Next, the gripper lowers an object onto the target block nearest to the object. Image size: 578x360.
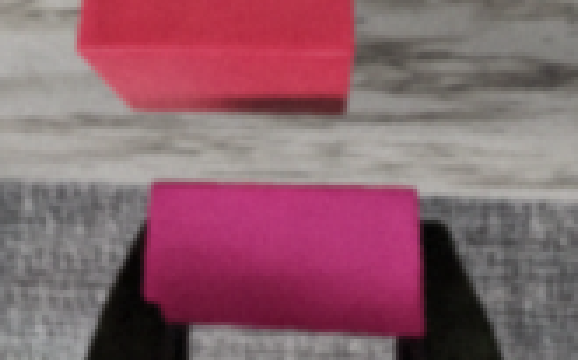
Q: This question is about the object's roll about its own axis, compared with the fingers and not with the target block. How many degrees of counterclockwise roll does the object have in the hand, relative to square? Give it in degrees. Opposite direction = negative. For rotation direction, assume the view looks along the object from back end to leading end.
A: 6
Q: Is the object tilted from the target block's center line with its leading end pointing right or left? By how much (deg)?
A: 0°
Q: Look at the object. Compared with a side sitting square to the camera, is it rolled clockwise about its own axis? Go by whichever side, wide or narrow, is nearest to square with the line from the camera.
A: No
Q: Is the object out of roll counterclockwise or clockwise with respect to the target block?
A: Counterclockwise
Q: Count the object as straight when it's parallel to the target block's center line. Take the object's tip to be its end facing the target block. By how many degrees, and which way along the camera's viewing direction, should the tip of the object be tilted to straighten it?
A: 4° away from the camera
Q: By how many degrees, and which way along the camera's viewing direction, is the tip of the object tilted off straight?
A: 4° toward the camera
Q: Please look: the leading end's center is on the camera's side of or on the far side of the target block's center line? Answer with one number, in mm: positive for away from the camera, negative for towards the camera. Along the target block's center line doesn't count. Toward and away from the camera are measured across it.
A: 8.8
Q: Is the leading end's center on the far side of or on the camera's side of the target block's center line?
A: Far side
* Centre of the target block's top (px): (225, 88)
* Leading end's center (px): (296, 192)
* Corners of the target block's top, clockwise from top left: (70, 52), (356, 56), (347, 117), (128, 112)
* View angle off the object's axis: 87°
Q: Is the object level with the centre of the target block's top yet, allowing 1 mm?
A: No
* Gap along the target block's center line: 10.7 mm
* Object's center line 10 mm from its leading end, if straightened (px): (295, 278)
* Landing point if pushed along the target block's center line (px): (296, 107)
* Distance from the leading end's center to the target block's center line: 12.7 mm
